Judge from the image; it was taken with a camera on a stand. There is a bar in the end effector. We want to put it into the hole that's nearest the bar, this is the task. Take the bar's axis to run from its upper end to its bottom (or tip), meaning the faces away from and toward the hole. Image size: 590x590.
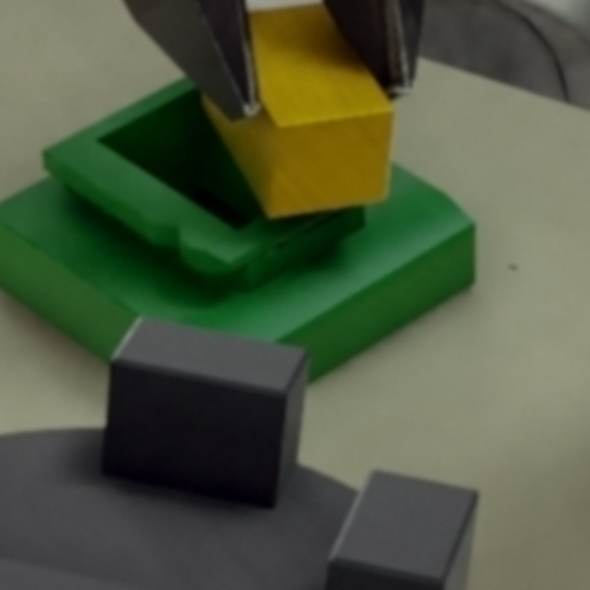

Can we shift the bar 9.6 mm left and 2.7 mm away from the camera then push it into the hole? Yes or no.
No. Tilt the bar's upper end 6 deg left, pivoting on its bottom. Twist it 22 deg counterclockwise, as seen from its upper end. Then make that move, and guide it straight in.

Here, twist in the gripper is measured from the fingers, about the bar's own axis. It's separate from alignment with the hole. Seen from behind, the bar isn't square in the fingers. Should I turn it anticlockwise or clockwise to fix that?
anticlockwise

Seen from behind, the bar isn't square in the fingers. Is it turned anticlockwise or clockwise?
clockwise

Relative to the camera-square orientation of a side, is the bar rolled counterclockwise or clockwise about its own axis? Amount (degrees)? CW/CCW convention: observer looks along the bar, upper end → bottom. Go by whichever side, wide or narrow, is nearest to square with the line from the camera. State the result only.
Counterclockwise, 23 deg

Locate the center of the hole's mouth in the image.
(216, 156)

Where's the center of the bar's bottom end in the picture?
(292, 154)

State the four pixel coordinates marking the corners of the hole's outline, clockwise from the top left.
(93, 140), (197, 85), (341, 172), (236, 231)

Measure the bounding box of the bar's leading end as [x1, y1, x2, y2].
[199, 89, 388, 222]

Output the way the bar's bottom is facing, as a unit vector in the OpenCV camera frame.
[-0.09, 0.82, 0.56]

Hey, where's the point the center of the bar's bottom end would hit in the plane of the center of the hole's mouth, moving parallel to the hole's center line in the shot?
(292, 164)

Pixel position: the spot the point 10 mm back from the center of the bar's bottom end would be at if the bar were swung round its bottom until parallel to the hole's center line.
(289, 88)

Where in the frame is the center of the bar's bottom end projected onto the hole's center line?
(215, 145)

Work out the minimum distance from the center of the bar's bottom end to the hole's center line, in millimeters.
10.0 mm
